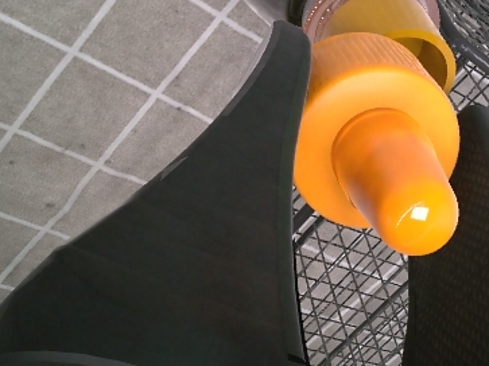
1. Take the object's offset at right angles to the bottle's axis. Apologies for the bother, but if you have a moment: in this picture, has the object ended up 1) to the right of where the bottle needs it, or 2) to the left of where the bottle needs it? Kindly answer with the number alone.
2

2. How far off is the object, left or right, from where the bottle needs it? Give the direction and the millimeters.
10.4 mm left

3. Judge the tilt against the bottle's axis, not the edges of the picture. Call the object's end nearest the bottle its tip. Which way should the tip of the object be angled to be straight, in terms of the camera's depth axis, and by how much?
Toward the camera, 18°

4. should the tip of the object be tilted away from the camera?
no

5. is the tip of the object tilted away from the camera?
yes
